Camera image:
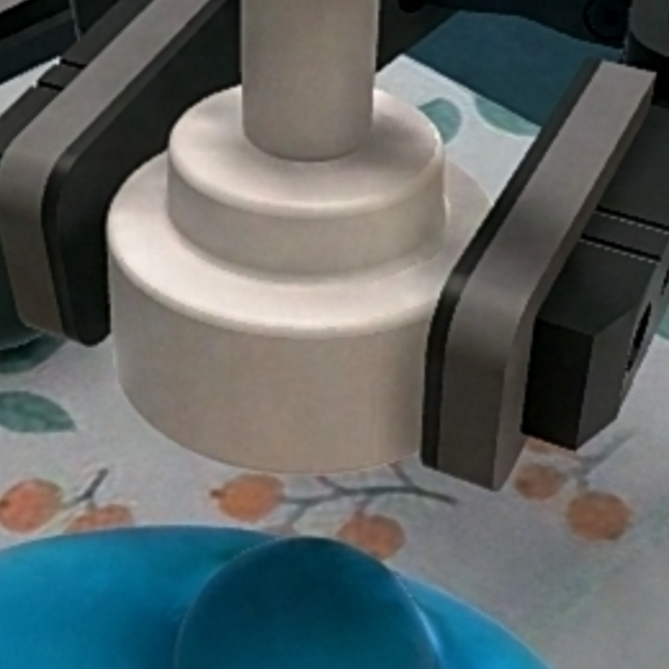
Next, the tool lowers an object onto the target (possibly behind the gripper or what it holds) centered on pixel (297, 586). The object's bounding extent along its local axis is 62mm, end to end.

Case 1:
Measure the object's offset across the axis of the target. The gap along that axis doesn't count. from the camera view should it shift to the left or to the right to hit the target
to the left
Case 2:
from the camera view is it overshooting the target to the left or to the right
to the right
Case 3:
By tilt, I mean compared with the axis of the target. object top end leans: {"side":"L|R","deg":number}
{"side":"R","deg":4}
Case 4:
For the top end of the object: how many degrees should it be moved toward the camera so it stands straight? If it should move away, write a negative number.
+6°
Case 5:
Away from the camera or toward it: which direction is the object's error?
Away from the camera.
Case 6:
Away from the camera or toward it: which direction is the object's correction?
Toward the camera.
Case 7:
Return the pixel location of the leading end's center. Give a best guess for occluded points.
(301, 355)
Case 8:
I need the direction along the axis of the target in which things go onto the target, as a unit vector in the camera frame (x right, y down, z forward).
[0.05, 0.74, 0.67]
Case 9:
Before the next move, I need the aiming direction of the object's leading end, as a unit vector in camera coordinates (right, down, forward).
[-0.01, 0.81, 0.59]
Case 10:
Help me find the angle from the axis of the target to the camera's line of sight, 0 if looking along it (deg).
38 degrees
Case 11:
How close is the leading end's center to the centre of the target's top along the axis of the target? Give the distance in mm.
31.4 mm
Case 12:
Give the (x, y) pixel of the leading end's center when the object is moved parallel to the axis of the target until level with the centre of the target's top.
(313, 560)
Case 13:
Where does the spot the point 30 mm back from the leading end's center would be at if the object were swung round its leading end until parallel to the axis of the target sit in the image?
(285, 92)
